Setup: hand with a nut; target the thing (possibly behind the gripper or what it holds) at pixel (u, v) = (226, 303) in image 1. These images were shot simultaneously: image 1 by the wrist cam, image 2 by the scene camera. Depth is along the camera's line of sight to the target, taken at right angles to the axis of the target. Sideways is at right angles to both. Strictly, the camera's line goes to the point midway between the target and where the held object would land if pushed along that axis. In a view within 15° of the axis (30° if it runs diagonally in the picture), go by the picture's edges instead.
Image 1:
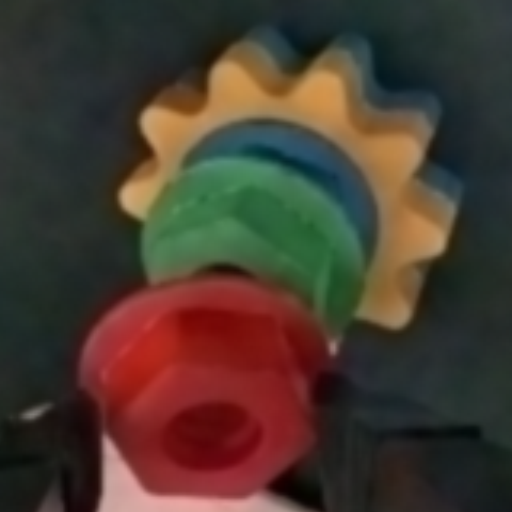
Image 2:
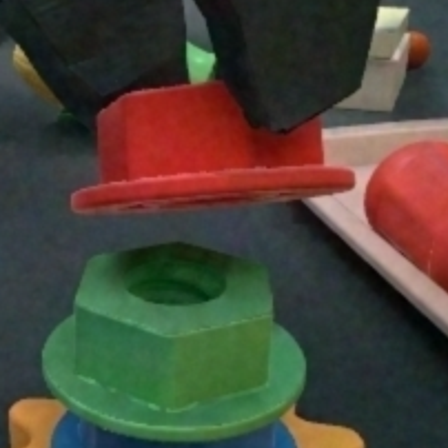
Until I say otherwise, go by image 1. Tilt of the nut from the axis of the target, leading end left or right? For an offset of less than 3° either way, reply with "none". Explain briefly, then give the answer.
Leading end at (205, 370)
10 mm back along its center line: (211, 423)
If it were straight, that would be at (179, 414)
The difference has a component of 31.5 px right
At about 7.73 px/mm, that's 31.5 / 7.73 = 4.1 mm
Its rear end leans asin(4.1 / 10) = 24° that way, so its leading end points left
So: left

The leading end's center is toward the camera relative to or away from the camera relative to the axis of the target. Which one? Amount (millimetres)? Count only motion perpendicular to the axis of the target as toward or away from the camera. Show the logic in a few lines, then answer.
Image 1: leading end at (205, 370), target at (226, 303)
Image 2: leading end at (210, 202), target at (174, 281)
Let g be the gap along the axis, d the offset away from image 1's camera, and s the offset to the right in image 1
s ≈ 2.2 mm
In image 1 it looks 9.3 mm out along the axis: 0.61 g + 0.8 d - 0.01 s = 9.3
In image 2 it looks 9.9 mm out along the axis: 0.9 g + 0.05 d + 0.44 s = 9.9
Solving: g = 9.7 mm, d = 4.3 mm
So: away, 4.3 mm
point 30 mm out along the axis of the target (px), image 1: (147, 433)
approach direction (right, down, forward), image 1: [0.40, -0.51, 0.76]
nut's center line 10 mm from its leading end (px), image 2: (204, 121)
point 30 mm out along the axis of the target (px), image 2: (182, 38)
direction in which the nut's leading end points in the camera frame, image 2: [0.07, 1.00, 0.02]
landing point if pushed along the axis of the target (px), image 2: (206, 272)
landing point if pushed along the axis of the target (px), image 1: (227, 332)

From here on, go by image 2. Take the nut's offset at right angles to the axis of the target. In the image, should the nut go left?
Yes

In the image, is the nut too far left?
No
